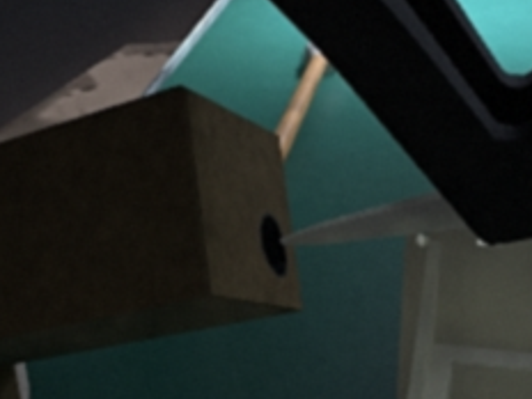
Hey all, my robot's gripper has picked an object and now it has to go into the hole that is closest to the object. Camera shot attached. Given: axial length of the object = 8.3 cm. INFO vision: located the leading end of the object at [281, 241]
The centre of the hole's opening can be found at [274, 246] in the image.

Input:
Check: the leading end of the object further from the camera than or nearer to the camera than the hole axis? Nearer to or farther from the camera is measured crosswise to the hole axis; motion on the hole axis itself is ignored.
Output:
Nearer

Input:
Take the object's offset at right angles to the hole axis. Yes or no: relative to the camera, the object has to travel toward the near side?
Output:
No

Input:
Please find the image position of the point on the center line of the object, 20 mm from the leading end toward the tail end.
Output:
[413, 215]

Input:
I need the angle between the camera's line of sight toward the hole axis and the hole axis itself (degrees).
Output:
68°

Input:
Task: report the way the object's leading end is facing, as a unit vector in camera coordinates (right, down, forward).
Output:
[-0.88, 0.13, 0.46]

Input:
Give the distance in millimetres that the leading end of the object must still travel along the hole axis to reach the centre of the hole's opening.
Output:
1.9 mm

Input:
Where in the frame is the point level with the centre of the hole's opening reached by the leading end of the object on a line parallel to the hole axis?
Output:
[269, 244]

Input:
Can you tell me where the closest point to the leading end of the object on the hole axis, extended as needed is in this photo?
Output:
[286, 243]

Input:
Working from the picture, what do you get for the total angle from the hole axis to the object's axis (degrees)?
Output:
2°
